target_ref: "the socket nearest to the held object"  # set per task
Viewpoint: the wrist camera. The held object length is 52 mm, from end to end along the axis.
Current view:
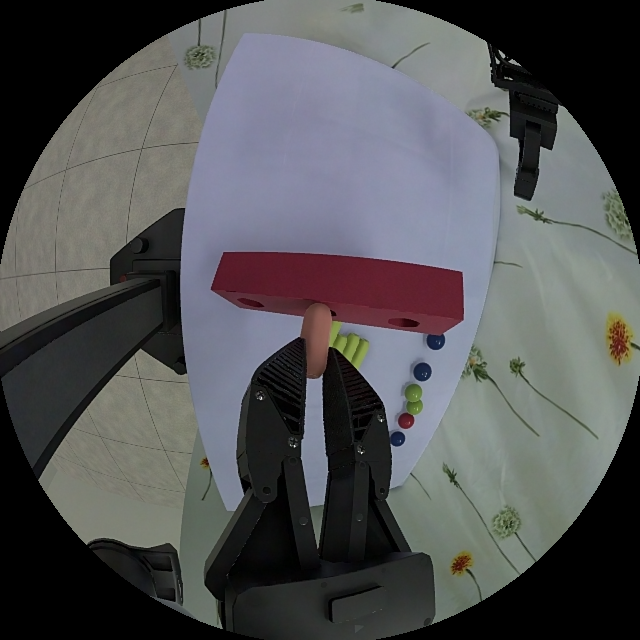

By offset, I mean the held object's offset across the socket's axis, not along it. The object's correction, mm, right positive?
1.6 mm
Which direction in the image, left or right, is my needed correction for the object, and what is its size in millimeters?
Right, 1.6 mm
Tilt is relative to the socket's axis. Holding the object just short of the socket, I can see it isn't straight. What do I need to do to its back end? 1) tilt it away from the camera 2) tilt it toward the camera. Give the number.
1
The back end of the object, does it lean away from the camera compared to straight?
No
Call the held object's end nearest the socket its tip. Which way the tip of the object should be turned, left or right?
It should be turned to the right.
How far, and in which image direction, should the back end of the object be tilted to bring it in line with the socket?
2° to the left
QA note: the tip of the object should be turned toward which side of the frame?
Right
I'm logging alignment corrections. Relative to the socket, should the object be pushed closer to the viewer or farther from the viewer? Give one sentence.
It should be pushed farther from the viewer.
